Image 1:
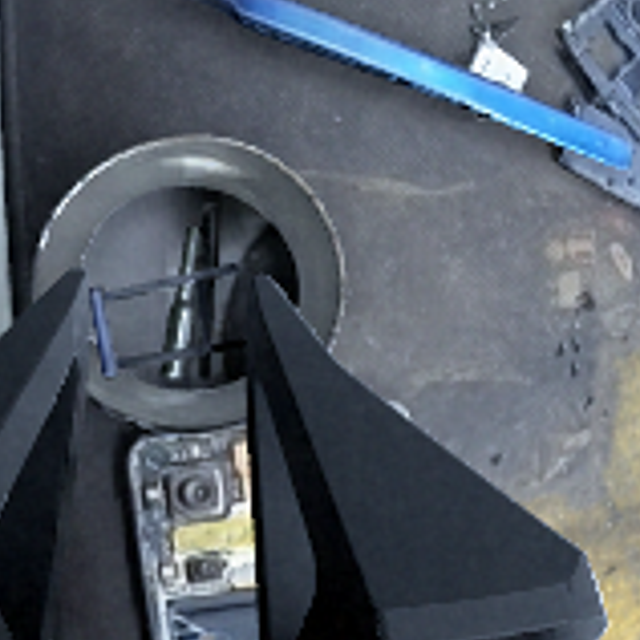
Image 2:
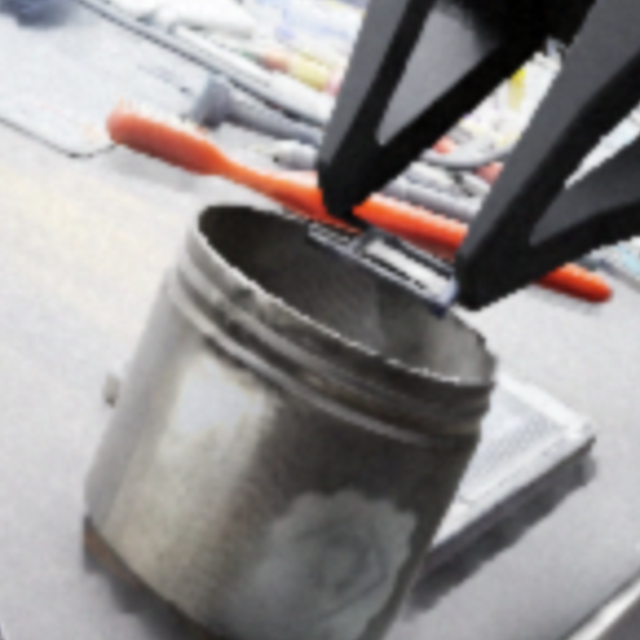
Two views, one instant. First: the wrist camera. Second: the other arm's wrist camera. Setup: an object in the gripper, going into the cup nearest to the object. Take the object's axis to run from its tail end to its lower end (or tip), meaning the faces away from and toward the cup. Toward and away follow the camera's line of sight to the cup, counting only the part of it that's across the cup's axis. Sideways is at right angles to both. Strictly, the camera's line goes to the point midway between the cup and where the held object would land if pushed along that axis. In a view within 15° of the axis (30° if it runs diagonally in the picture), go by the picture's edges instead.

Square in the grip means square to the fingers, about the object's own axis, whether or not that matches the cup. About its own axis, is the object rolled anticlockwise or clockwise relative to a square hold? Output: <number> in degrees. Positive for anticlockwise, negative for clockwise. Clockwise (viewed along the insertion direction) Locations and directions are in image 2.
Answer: 12.9
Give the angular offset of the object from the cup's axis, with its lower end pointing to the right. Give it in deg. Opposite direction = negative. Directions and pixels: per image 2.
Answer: 5.2
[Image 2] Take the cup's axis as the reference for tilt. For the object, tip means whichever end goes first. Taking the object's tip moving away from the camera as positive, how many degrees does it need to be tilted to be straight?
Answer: -11.8°
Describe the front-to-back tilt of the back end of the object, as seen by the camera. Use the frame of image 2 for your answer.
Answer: Leaning toward the camera
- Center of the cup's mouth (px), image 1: [188, 285]
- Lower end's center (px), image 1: [171, 321]
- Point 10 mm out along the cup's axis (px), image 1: [188, 284]
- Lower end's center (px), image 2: [388, 266]
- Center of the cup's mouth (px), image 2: [348, 287]
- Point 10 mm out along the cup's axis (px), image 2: [368, 231]
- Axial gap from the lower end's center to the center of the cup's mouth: 5.2 mm
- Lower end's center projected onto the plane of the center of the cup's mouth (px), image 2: [378, 294]
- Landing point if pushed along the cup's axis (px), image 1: [171, 320]
